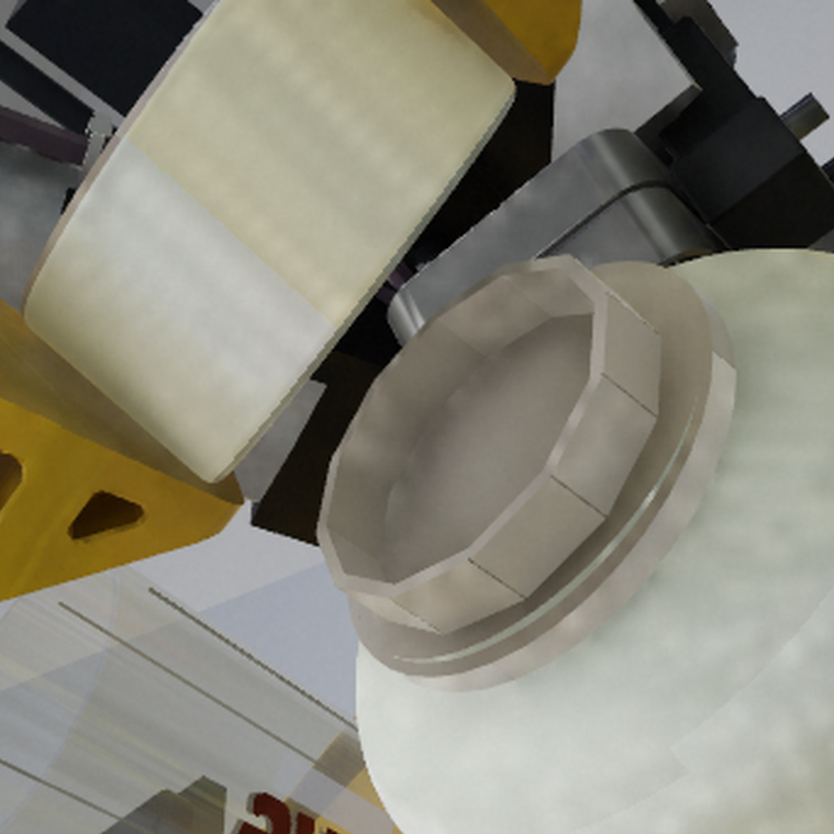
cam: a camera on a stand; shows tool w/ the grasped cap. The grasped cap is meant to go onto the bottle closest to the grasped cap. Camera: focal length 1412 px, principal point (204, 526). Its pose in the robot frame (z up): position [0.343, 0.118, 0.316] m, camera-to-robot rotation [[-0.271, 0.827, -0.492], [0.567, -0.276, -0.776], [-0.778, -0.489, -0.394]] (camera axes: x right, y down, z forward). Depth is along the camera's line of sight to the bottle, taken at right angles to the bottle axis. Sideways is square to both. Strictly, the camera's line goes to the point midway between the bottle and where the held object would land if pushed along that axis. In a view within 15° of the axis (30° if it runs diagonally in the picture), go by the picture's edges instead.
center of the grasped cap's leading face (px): (364, 297)
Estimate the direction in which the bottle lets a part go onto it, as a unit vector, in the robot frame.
[0.00, 0.00, -1.00]
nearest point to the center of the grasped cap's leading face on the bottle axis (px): (351, 354)
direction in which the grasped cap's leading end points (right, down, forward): [0.79, 0.61, 0.05]
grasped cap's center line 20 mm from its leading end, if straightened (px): (190, 165)
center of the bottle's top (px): (448, 425)
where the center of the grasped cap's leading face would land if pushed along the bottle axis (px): (458, 368)
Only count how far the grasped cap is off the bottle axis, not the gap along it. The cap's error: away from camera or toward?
Away from the camera.
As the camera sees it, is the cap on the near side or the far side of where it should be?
the far side
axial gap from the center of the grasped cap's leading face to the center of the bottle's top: 12 mm
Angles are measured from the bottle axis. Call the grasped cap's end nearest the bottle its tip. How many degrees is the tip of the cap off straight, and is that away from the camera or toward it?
21°, toward the camera
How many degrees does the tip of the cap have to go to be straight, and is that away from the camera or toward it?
21°, away from the camera
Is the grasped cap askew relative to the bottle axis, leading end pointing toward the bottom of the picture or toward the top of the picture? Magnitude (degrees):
down, 2°
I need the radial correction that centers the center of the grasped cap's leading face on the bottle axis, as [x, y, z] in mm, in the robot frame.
[6.9, 0.5, 0.0]
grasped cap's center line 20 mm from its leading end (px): (189, 157)
